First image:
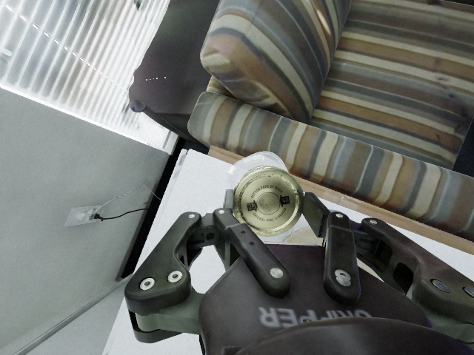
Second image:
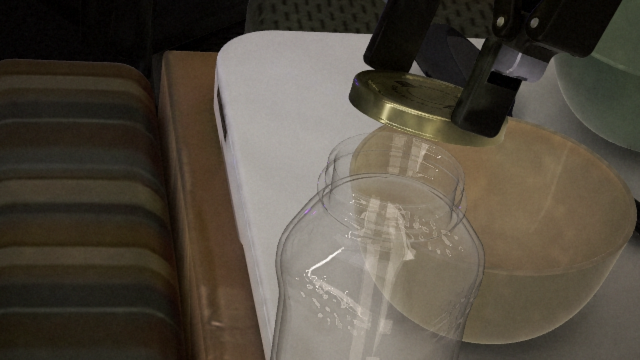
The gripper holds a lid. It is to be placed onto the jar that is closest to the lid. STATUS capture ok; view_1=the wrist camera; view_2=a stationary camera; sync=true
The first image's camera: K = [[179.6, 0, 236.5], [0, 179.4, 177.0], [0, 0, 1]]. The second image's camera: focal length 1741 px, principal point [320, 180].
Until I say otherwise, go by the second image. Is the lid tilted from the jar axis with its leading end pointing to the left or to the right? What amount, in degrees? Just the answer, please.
5 degrees left

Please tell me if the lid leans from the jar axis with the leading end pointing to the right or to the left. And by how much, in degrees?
5 degrees left

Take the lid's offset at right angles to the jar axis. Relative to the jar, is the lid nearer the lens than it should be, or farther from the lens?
Farther

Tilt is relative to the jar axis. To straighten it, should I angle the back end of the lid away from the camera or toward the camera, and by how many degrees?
Toward the camera, 16 degrees

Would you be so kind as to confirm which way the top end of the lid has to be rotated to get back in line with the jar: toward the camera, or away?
Toward
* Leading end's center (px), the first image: [266, 200]
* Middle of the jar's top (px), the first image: [257, 183]
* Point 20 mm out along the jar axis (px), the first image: [256, 182]
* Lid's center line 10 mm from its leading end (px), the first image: [268, 203]
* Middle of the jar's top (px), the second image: [397, 167]
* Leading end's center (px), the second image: [425, 118]
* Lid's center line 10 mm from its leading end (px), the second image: [432, 95]
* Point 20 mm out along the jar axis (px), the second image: [404, 126]
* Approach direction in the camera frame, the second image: [-0.13, 0.83, 0.54]
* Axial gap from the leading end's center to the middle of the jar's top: 15.5 mm
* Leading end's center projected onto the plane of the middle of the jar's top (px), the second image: [419, 149]
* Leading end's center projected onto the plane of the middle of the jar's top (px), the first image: [266, 199]
